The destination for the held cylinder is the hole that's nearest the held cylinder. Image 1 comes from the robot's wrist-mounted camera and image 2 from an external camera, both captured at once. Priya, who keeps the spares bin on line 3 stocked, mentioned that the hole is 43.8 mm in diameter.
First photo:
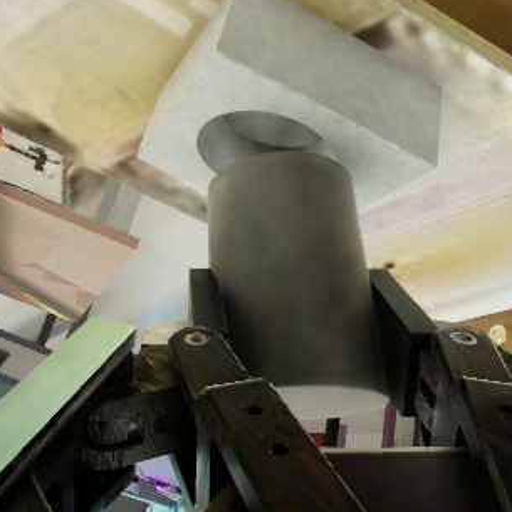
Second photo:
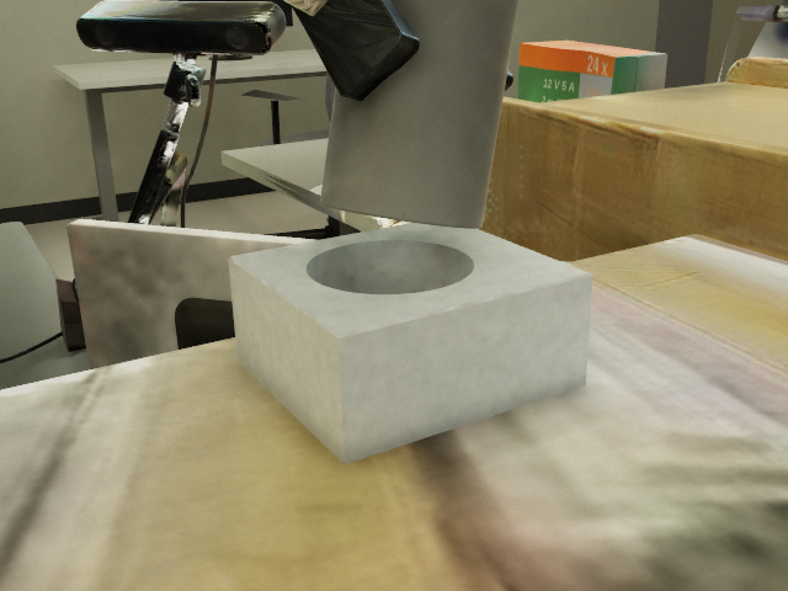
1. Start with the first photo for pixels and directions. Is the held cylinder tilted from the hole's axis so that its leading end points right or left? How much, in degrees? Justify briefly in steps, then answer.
Leading end at (278, 190)
50 mm back along its center line: (294, 358)
If it were straight, that would be at (242, 350)
The difference has a component of 52.9 px right
At about 3.98 px/mm, that's 52.9 / 3.98 = 13.3 mm
Its rear end leans asin(13.3 / 50) = 15° that way, so its leading end points left
=> left, 15°
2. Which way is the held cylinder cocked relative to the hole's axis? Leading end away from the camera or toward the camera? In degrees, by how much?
toward, 1°
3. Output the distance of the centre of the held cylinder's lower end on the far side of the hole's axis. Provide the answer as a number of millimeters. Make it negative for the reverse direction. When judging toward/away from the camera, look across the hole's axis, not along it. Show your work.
The first photo: leading end at (278, 190), hole at (263, 156)
The second photo: leading end at (400, 216), hole at (390, 264)
Let g be the gap along the axis, d the offset away from the first photo's camera, and s the offset to the right in the first photo
s ≈ 6.7 mm
In the first photo it looks 8.7 mm out along the axis: 0.82 g + 0.57 d - 0.01 s = 8.7
In the second photo it looks 12.7 mm out along the axis: 0.95 g - 0.19 d + 0.26 s = 12.7
Solving: g = 11.3 mm, d = -0.9 mm
=> -0.9
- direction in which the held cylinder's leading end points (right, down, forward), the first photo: [0.01, -0.85, 0.52]
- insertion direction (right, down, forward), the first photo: [0.27, -0.82, 0.51]
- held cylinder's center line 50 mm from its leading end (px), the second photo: (429, 21)
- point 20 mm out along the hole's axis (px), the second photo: (388, 189)
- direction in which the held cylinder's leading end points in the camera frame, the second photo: [-0.15, 0.98, 0.15]
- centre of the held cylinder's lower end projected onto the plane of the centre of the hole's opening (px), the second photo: (401, 257)
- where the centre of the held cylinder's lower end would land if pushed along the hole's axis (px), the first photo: (285, 159)
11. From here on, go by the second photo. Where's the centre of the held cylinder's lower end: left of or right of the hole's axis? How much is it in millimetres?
right, 3.1 mm
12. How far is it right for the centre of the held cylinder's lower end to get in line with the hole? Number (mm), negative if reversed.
-3.1
